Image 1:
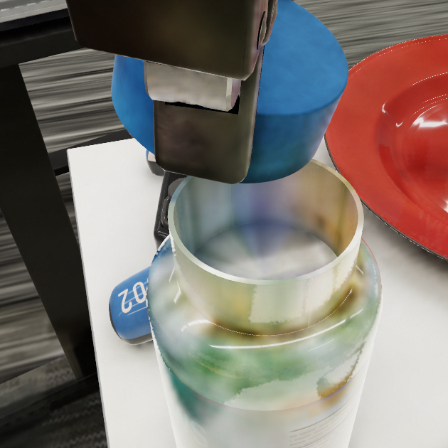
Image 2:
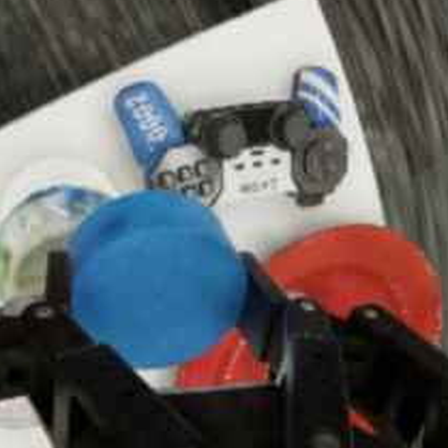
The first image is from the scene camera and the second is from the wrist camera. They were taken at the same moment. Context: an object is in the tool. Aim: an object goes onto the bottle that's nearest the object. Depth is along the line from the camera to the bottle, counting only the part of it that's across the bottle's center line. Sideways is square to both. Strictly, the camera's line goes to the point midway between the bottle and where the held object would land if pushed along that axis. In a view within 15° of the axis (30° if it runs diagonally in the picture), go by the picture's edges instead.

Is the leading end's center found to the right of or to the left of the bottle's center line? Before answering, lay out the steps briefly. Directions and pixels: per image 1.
Leading end at (220, 105), bottle at (265, 209)
Gap along the axis ≈ 14.6 mm
Pushed straight on, it lands at (222, 147)
Its miss has a component of 41.6 px left
Scale that way ≈ 3.54 px/mm
Offset = 41.6 / 3.54 = 11.8 mm
Answer: left
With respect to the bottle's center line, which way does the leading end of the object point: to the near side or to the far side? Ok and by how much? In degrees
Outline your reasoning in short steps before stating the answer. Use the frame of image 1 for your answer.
If it were straight, the object would be seen about 57° from end-on
It's seen about 53° from end-on
Its rear end leans 57 - 53 = 4° to the near side, so its leading end points to the far side
Answer: far side, 4°
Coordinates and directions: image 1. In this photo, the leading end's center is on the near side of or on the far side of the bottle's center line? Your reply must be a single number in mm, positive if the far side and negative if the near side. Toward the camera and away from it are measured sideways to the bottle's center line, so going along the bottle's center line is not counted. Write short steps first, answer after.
Image 1: leading end at (220, 105), bottle at (265, 209)
Image 2: leading end at (147, 265), bottle at (74, 295)
Let g be the gap along the axis, d the offset away from image 1's camera, and s the offset to the right in image 1
s ≈ -11.8 mm
In image 1 it looks 28.9 mm out along the axis: 0.73 g + 0.68 d + 0.03 s = 28.9
In image 2 it looks 27.0 mm across the axis (right is positive): 1.0 d + 0.03 s = 27.0
Solving: g = 14.6 mm, d = 27.4 mm
Answer: +27.4
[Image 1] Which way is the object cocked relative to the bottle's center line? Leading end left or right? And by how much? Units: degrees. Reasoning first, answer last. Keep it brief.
Leading end at (220, 105)
10 mm back along its center line: (229, 76)
If it were straight, that would be at (219, 73)
The difference has a component of 9.9 px right
At about 3.74 px/mm, that's 9.9 / 3.74 = 2.6 mm
Its rear end leans asin(2.6 / 10) = 15° that way, so its leading end points left
Answer: left, 15°
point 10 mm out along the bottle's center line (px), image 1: (266, 181)
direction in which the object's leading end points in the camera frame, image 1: [-0.29, 0.60, 0.75]
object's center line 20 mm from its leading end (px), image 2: (157, 303)
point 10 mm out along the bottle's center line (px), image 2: (76, 306)
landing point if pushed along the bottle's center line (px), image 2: (139, 252)
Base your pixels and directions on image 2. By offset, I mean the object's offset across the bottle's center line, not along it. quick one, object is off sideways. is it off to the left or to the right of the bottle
to the right
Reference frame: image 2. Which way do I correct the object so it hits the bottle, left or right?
left
